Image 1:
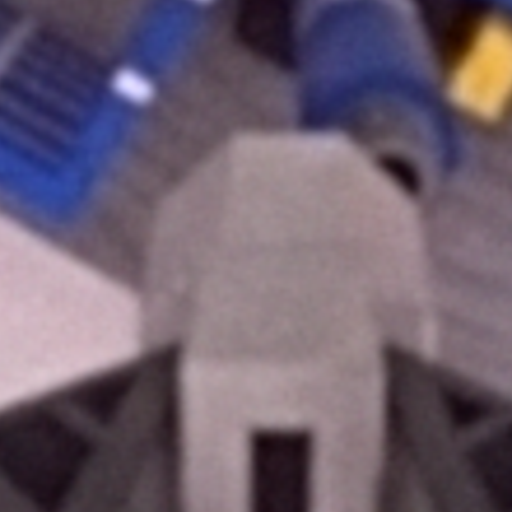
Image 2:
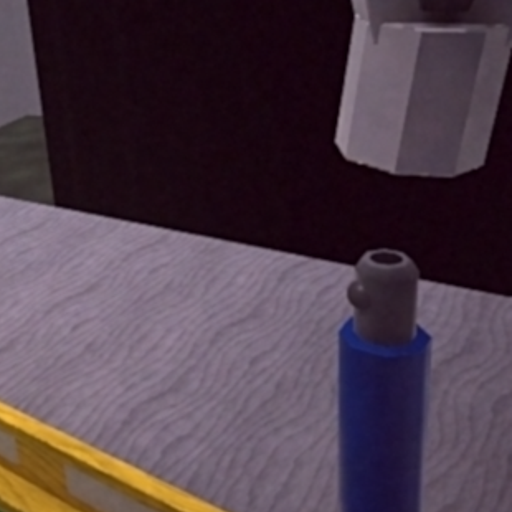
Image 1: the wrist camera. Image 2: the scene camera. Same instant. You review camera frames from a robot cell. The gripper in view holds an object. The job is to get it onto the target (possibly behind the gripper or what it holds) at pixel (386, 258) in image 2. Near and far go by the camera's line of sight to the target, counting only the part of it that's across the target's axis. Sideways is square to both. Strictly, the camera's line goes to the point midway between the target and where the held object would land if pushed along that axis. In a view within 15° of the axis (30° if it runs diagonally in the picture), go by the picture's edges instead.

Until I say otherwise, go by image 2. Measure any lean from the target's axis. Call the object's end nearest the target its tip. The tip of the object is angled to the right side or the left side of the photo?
It is angled to the left side.
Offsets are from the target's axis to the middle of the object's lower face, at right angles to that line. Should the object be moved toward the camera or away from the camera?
away from the camera
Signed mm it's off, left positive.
-1.9 mm
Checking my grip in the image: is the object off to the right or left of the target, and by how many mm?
Right, 1.9 mm
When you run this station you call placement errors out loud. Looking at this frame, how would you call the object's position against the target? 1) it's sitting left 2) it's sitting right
2
